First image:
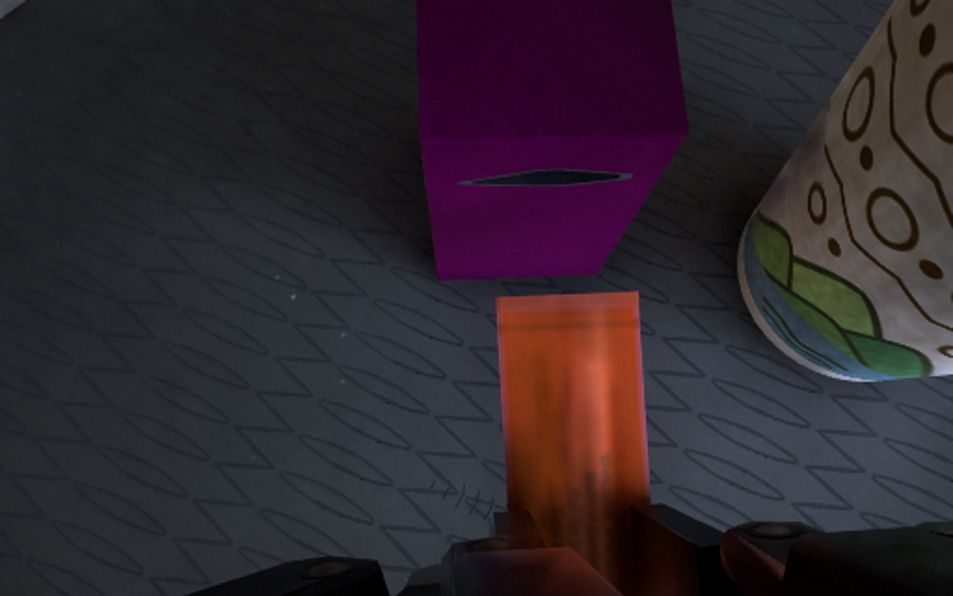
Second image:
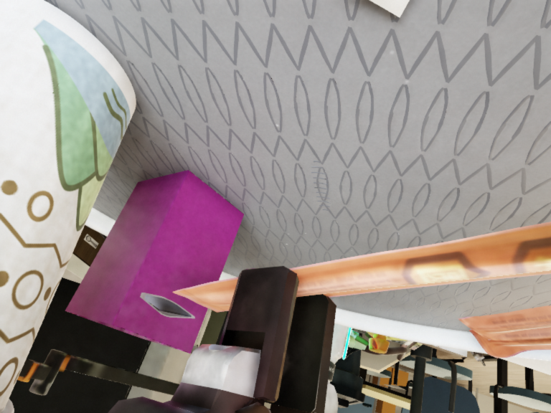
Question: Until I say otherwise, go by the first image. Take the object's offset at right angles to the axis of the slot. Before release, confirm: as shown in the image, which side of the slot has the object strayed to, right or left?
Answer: Right

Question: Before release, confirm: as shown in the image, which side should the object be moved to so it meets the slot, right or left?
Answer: Left

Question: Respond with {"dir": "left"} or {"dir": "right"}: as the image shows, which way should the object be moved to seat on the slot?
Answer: {"dir": "left"}

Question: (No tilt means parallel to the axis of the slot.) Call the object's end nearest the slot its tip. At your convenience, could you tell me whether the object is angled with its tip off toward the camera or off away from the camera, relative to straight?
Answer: Toward

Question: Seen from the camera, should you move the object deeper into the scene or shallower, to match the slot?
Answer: Shallower

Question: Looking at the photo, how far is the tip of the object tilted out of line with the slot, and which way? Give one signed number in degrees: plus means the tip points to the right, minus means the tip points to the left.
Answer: 2°

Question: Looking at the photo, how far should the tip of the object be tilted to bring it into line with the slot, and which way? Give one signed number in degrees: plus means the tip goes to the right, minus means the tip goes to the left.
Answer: -2°

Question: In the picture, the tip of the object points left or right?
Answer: right
